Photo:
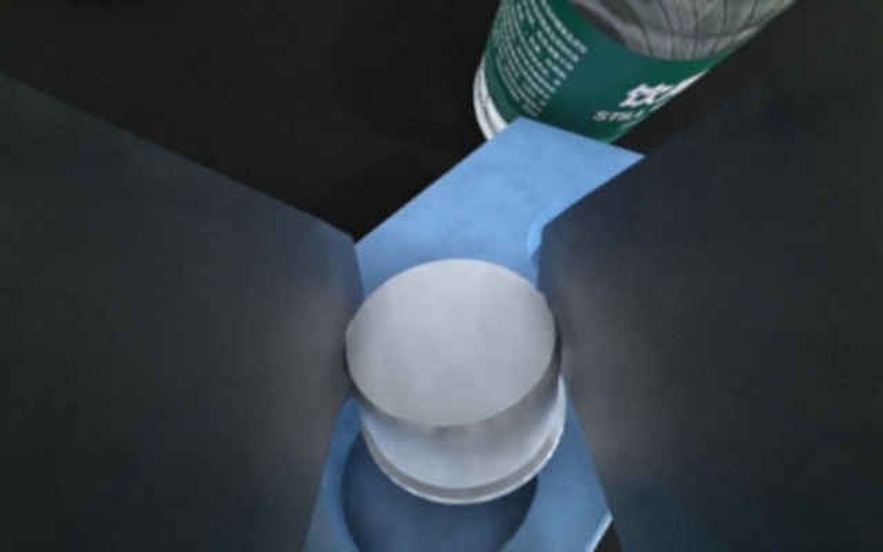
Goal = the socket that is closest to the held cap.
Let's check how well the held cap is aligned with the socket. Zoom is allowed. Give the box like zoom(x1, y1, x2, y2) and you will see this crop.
zoom(200, 32, 720, 552)
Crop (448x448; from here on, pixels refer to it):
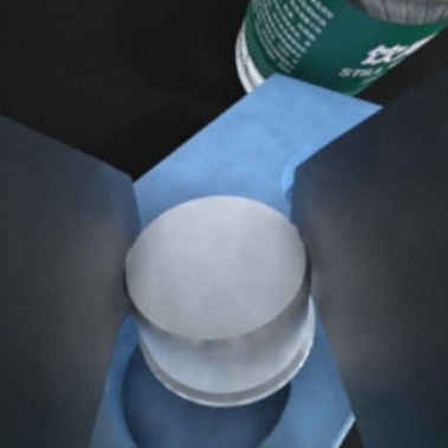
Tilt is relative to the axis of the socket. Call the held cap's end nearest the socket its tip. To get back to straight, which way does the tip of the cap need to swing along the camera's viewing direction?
Away from the camera
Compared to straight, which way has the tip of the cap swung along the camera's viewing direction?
Toward the camera
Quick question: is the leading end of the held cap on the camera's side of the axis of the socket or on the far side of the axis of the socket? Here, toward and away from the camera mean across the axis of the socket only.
far side
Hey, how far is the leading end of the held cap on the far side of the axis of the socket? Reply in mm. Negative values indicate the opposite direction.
4.8
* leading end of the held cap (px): (224,315)
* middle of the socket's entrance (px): (196,360)
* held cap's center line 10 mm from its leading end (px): (219,284)
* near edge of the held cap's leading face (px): (254,401)
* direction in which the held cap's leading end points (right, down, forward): [0.13, 0.71, 0.69]
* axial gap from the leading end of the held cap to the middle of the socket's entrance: 3.7 mm
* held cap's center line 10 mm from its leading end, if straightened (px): (218,287)
